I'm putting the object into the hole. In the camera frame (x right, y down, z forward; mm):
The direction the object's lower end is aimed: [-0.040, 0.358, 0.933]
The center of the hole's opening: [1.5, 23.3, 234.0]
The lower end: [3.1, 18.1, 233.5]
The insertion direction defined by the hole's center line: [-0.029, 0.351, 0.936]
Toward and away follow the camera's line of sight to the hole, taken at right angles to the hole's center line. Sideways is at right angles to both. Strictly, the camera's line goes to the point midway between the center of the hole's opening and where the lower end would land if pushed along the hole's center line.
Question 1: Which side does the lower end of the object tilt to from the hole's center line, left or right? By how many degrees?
Left, 1 degree
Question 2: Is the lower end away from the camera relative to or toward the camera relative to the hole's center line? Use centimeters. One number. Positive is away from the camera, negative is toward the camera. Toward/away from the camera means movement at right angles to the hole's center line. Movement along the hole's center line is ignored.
0.49
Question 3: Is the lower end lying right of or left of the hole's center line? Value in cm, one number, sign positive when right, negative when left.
0.08
